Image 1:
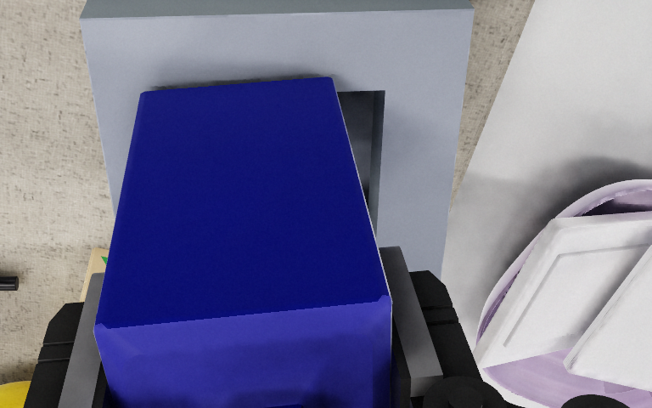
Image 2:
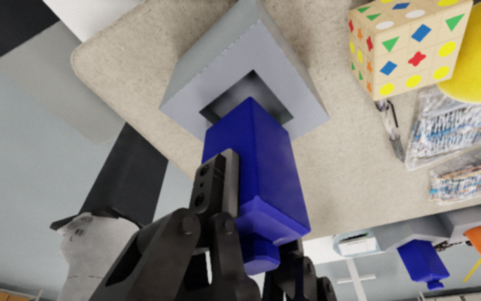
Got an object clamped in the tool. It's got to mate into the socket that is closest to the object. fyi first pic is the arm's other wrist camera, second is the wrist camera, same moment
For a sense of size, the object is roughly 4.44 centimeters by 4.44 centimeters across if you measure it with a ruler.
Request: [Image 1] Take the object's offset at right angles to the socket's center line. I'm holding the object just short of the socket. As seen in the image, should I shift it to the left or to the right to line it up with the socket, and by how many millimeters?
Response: To the right, 9.4 mm
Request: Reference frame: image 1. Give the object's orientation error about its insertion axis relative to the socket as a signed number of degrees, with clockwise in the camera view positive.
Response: -3°
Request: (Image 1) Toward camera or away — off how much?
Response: 7.8 mm toward the camera.
